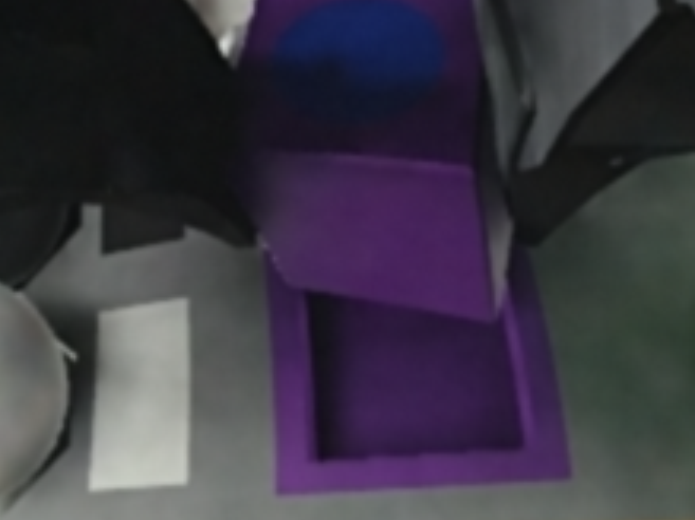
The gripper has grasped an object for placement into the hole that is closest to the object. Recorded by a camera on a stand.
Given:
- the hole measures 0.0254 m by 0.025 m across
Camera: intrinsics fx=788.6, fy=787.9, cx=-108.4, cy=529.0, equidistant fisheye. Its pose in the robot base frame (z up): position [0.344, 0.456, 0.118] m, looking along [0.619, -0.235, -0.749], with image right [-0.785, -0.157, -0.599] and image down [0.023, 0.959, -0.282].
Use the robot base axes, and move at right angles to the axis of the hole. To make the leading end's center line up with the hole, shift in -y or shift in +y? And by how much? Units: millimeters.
+y, 8.7 mm
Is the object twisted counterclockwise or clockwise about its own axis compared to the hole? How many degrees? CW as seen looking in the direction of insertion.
Clockwise, 19.6°
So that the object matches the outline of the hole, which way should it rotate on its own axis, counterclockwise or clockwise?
Counterclockwise
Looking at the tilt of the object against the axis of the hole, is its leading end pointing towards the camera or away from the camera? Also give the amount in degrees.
Away, 1.4°
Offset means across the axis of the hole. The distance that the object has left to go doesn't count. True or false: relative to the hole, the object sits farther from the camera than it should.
True
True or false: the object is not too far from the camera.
False
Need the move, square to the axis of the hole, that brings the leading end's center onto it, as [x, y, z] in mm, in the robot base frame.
[2.0, 8.7, 0.0]
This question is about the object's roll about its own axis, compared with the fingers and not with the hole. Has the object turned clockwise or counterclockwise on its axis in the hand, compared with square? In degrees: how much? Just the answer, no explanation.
Clockwise, 9.7°
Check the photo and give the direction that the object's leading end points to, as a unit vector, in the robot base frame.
[-0.09, -0.02, -1.00]
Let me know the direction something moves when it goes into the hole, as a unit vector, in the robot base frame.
[0.00, 0.00, -1.00]
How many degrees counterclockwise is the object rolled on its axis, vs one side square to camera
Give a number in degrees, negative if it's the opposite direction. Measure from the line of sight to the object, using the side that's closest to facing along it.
-23.4
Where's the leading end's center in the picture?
(408, 212)
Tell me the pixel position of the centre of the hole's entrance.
(409, 345)
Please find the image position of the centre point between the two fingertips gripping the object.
(387, 107)
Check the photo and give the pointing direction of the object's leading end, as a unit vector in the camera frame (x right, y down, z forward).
[0.67, 0.26, 0.70]
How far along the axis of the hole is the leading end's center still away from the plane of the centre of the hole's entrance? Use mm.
11.7 mm
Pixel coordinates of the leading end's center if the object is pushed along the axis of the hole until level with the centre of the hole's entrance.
(417, 276)
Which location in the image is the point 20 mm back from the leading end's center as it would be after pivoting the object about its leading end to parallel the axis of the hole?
(379, 65)
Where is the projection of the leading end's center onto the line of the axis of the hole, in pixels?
(402, 286)
